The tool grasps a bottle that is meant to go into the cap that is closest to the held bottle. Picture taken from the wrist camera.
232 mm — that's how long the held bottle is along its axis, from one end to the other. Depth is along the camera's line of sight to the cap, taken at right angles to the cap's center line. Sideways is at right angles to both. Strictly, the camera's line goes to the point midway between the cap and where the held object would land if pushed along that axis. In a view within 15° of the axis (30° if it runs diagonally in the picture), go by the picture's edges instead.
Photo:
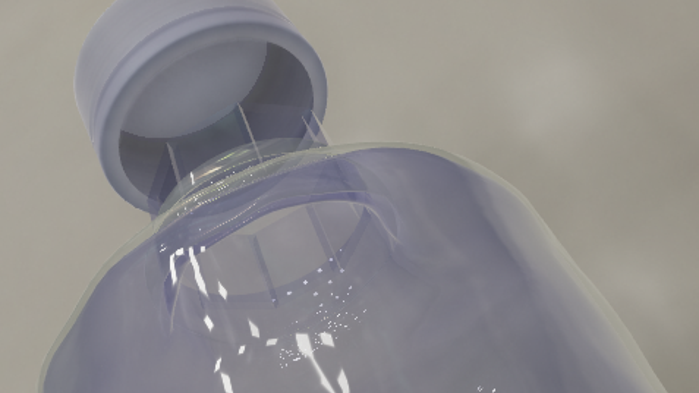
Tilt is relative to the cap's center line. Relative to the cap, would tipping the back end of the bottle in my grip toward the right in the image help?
Yes

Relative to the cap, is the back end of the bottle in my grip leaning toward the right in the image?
No

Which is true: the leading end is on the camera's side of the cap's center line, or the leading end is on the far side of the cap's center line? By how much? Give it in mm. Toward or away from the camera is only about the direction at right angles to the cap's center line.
Far side, 7.0 mm

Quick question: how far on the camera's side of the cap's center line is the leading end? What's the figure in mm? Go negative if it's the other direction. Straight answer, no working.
-7.0
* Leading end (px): [244, 176]
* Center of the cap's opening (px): [219, 126]
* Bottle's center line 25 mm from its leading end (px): [303, 342]
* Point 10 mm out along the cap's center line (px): [250, 177]
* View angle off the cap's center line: 44.1 degrees
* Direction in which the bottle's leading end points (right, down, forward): [-0.24, -0.58, 0.78]
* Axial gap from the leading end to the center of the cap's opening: 2.9 mm
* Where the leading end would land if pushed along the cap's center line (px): [236, 161]
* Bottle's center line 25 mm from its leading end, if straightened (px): [336, 327]
